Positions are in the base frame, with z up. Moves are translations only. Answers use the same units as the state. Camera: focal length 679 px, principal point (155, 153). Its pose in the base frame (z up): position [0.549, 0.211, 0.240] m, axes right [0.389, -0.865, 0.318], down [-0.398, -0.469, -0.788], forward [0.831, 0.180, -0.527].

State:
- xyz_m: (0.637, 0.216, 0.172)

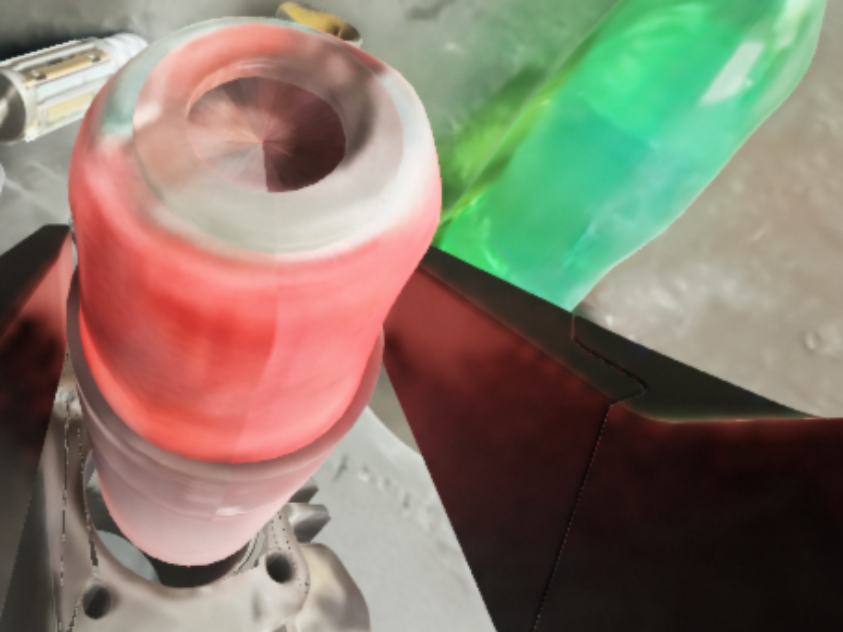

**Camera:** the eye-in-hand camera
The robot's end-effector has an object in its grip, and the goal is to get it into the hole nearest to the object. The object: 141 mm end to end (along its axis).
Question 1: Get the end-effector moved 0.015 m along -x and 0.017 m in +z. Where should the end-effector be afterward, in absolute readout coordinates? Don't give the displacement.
(0.622, 0.216, 0.189)
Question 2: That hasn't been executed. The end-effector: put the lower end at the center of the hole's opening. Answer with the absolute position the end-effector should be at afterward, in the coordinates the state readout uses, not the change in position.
(0.637, 0.216, 0.158)
